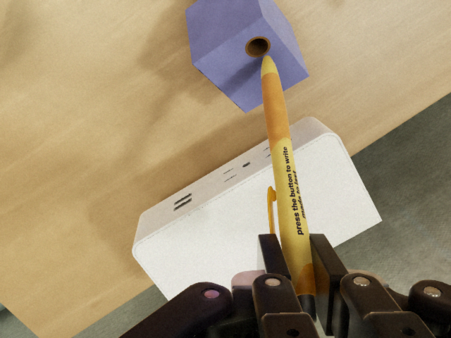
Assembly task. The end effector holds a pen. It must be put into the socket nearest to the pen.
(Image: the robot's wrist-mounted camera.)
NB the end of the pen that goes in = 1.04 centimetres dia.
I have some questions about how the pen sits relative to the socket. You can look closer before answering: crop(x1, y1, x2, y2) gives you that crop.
crop(220, 20, 320, 120)
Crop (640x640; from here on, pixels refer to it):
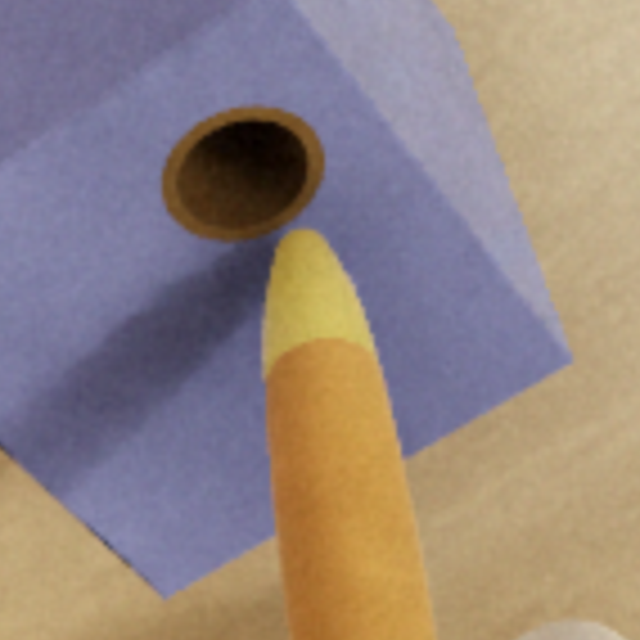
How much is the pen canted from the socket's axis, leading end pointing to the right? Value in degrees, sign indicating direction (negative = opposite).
5
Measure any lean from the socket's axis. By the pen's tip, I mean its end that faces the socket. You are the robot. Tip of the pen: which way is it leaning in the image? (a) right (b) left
a
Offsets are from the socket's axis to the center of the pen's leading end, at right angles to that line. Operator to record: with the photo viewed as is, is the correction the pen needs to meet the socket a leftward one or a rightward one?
Leftward
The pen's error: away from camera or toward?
Away from the camera.
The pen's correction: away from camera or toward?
Toward the camera.
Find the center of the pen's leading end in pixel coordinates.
(301, 245)
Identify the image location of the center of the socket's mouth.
(242, 175)
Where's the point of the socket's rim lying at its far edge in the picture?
(257, 225)
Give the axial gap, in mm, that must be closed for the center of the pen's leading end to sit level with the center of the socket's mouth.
3 mm
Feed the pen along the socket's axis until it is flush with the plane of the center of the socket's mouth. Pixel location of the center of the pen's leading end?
(294, 221)
